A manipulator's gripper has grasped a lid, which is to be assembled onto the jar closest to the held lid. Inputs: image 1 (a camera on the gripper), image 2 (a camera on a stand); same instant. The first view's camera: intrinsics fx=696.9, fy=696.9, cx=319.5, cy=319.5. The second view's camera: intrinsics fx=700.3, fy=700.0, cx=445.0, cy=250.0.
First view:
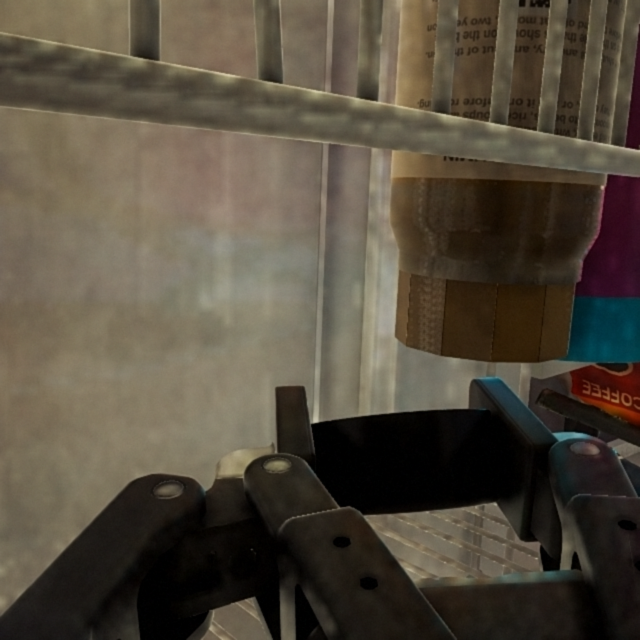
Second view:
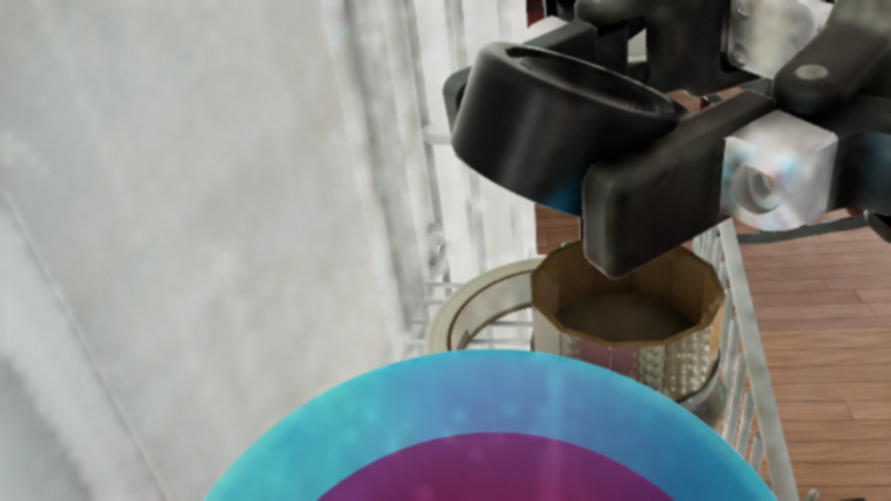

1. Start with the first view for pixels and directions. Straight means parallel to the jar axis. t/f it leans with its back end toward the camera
true

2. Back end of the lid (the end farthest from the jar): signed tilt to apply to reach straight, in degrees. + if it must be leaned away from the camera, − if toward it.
22°

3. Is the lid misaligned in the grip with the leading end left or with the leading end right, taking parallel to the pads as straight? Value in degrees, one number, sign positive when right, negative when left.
-2

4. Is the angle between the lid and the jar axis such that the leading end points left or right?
Left

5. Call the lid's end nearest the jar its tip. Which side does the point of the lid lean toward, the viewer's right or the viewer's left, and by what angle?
The viewer's left, 11°
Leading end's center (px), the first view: [394, 420]
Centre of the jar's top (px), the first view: [481, 343]
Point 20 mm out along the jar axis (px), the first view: [473, 428]
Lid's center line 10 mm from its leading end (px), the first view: [399, 464]
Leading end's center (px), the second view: [553, 172]
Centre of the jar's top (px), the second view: [624, 284]
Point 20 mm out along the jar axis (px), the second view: [626, 197]
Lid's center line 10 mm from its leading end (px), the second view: [571, 125]
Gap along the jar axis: 19.5 mm
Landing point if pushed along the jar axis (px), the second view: [556, 252]
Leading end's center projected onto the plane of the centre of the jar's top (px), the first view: [400, 337]

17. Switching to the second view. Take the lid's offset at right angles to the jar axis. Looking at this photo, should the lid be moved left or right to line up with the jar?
It should be moved right.

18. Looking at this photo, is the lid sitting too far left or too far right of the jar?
It's sitting too far left.
